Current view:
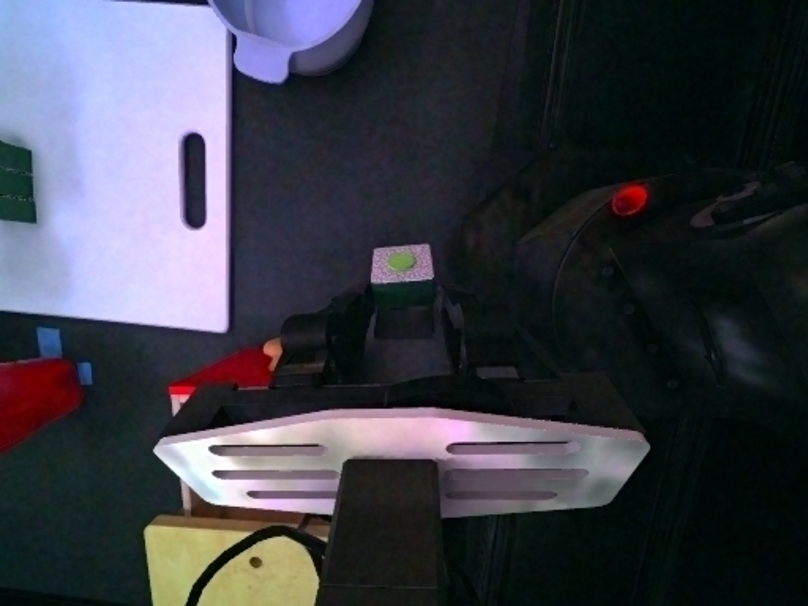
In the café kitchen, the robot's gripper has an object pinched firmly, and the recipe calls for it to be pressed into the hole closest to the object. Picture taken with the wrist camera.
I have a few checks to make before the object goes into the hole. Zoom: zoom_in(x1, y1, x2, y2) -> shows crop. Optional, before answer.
zoom_in(330, 200, 490, 360)
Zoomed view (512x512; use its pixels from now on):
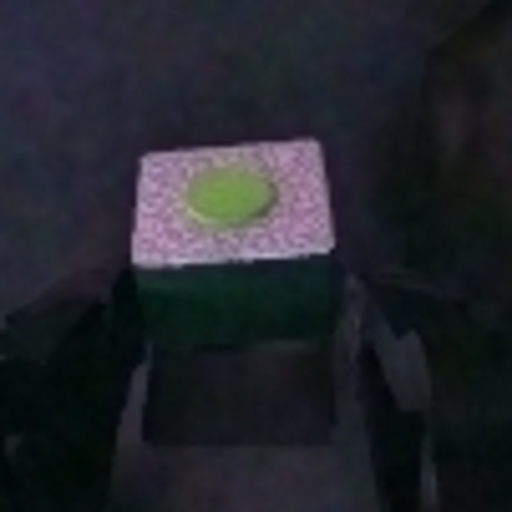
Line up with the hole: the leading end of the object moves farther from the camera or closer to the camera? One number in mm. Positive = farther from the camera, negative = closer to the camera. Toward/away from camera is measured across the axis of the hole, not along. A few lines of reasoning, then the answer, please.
Leading end at (241, 282), hole at (241, 373)
Gap along the axis ≈ 23.4 mm
Pushed straight in, it lands at (244, 362)
Its miss has a component of 10.6 px farther from the camera
Scale that way ≈ 3.18 px/mm
Offset = 10.6 / 3.18 = 3.3 mm
Answer: -3.3
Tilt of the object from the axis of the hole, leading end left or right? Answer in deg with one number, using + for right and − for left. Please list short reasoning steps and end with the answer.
Leading end at (241, 282)
20 mm back along its center line: (232, 203)
If it were straight, that would be at (238, 202)
The difference has a component of 5.8 px left
At about 5.19 px/mm, that's 5.8 / 5.19 = 1.1 mm
Its tail end leans asin(1.1 / 20) = 3° that way, so its leading end points right
Answer: 3
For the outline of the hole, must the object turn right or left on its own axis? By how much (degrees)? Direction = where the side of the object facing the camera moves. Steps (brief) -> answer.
Across its leading end, its midline runs from (152, 289) to (331, 275)
Matched to the hole, that would run from (152, 286) to (331, 278)
So it's rolled about 3° right
Answer: left, 3 deg
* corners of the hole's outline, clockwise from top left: (157, 310), (331, 310), (339, 447), (137, 445)
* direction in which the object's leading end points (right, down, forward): [0.09, 0.73, 0.68]
